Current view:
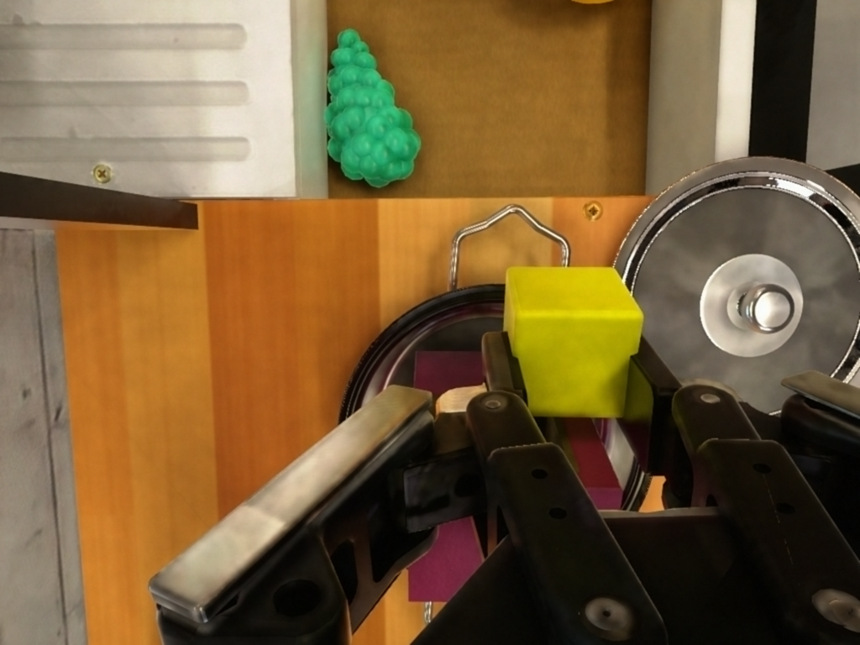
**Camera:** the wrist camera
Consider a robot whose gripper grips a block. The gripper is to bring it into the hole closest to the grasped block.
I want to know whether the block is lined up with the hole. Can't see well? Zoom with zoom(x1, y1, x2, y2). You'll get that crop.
zoom(330, 140, 820, 630)
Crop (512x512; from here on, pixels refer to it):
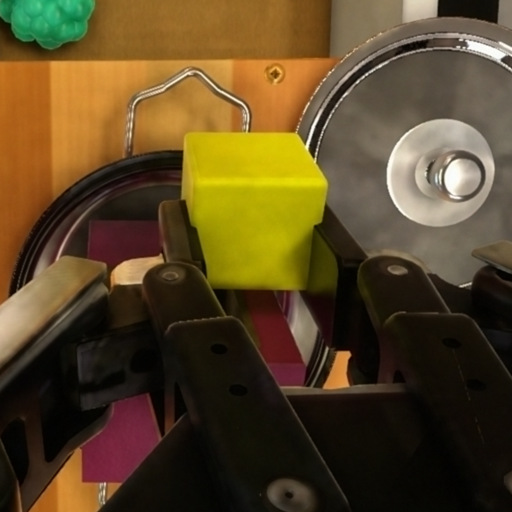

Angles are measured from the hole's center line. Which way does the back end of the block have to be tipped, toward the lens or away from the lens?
Away from the lens

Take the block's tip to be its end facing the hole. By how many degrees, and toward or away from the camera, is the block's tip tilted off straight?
3 degrees, away from the camera.

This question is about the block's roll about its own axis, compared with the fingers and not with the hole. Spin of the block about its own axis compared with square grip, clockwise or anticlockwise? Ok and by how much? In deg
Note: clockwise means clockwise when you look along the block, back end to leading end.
clockwise, 1°

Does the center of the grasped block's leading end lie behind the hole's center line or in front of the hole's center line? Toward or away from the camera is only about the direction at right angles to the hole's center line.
behind

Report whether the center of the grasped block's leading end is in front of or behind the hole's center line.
behind

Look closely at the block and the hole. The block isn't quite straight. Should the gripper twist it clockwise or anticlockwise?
anticlockwise

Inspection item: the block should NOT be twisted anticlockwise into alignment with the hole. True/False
False
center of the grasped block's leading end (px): (240, 258)
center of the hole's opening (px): (174, 303)
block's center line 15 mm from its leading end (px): (245, 206)
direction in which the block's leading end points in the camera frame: [0.01, 0.90, 0.45]
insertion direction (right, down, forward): [-0.01, 0.92, 0.40]

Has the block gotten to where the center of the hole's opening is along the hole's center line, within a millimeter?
no
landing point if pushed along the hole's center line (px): (237, 289)
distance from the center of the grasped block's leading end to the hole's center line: 18.3 mm
